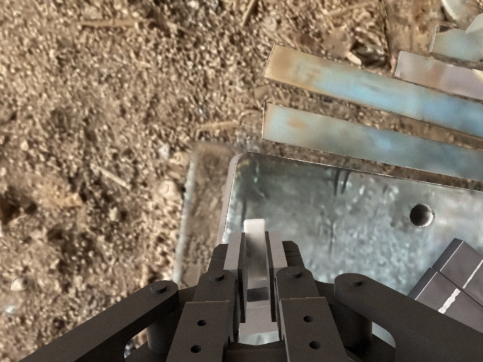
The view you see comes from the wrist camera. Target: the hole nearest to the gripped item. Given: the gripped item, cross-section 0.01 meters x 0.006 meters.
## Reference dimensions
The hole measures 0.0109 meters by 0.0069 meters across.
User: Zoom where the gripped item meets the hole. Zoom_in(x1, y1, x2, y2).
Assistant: zoom_in(180, 190, 320, 330)
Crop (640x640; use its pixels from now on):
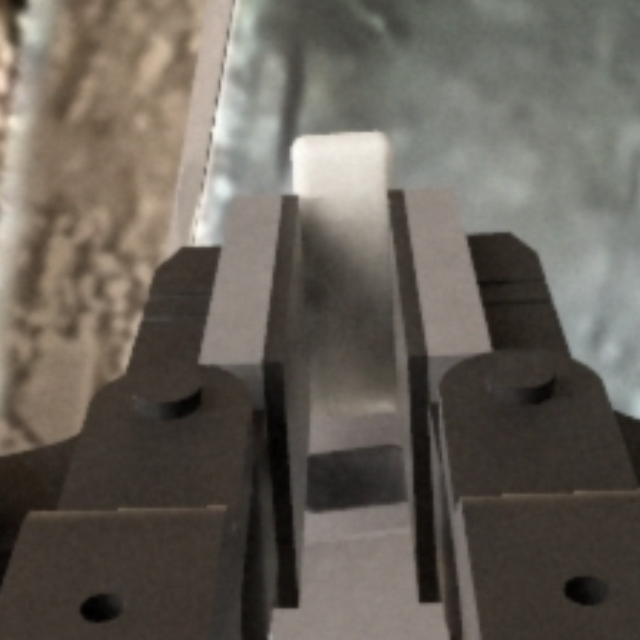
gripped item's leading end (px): (356, 408)
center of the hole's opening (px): (354, 478)
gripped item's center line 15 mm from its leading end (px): (348, 264)
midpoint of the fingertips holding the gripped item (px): (348, 312)
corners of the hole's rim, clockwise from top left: (297, 457), (401, 445), (412, 499), (305, 512)
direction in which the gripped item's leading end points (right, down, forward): [0.06, 0.99, 0.10]
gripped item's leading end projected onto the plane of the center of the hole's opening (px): (359, 458)
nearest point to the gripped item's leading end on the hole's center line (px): (351, 428)
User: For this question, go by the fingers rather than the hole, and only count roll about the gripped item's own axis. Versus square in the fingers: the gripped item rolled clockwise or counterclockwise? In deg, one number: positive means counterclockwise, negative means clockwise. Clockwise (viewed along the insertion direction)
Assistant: +5
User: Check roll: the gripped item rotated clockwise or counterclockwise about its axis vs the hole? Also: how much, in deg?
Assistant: clockwise, 1°
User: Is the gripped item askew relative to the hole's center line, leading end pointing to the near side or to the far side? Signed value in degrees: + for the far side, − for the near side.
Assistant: -27
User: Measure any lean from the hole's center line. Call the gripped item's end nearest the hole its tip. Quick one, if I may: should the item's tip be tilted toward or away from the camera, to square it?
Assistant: Away
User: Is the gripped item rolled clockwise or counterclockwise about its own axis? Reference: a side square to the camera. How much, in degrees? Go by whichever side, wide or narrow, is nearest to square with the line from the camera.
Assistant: counterclockwise, 4°
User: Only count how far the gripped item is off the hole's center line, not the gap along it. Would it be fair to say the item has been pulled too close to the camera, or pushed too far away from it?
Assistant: pushed
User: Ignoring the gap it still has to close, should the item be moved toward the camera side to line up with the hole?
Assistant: Yes
